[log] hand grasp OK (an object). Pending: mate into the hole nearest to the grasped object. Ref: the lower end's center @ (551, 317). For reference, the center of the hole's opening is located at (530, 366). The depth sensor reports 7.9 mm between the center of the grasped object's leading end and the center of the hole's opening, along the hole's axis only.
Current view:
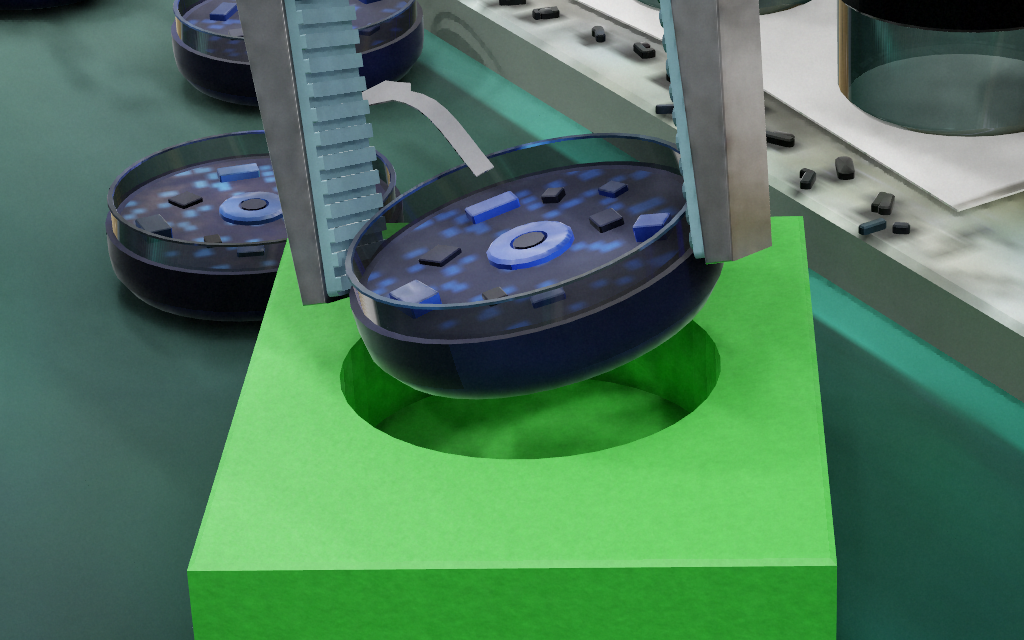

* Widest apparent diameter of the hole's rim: 381 px
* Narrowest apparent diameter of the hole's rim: 175 px
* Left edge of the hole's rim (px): (339, 374)
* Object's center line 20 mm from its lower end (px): (522, 217)
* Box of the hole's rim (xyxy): [339, 284, 720, 459]
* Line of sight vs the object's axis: 64 deg
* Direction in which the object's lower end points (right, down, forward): [0.26, 0.87, 0.43]
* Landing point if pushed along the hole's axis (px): (553, 357)
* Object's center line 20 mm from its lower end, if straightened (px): (547, 214)
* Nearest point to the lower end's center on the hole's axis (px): (528, 326)

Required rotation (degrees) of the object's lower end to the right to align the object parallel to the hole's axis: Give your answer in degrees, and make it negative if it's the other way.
-13

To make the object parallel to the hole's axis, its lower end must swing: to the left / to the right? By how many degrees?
13 deg left

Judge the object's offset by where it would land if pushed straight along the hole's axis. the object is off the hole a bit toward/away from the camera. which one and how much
away, 3.0 mm

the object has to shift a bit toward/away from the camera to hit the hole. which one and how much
toward, 3.0 mm
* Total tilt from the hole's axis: 13 deg
